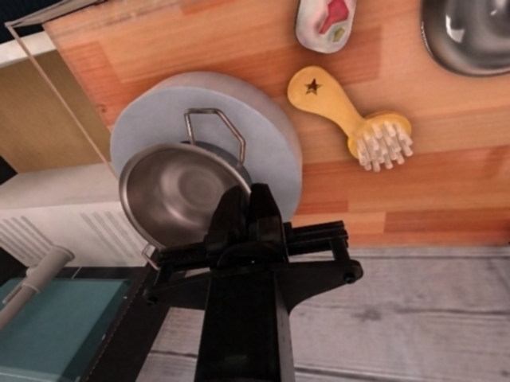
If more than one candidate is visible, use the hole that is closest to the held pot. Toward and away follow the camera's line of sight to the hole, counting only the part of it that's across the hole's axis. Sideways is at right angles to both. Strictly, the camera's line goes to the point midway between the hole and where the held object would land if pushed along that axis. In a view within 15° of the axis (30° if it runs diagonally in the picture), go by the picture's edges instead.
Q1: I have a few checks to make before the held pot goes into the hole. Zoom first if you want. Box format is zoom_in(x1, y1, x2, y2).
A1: zoom_in(90, 90, 280, 280)
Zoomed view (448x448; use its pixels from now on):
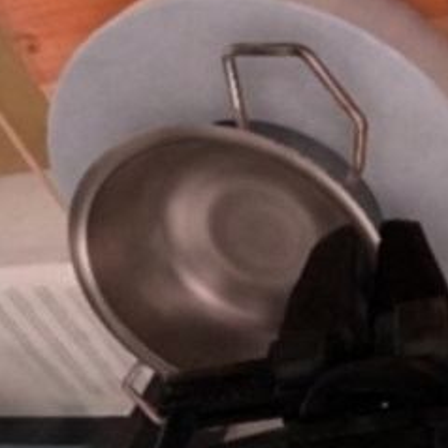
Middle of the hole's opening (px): (269, 224)
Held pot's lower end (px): (264, 234)
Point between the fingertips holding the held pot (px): (377, 246)
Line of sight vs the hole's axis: 43 degrees
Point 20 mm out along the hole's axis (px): (249, 265)
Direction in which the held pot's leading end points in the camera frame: [0.17, -0.50, 0.85]
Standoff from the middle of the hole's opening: 6.0 mm
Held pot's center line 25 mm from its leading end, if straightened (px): (237, 288)
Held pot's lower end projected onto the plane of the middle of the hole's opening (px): (270, 223)
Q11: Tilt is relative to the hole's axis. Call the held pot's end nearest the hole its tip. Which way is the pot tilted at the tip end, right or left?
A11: Right
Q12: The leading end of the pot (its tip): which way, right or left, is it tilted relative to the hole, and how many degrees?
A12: Right, 5°
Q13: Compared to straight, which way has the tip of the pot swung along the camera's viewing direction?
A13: Away from the camera
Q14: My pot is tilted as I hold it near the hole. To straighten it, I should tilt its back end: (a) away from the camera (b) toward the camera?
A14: a
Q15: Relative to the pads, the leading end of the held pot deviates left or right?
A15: Right
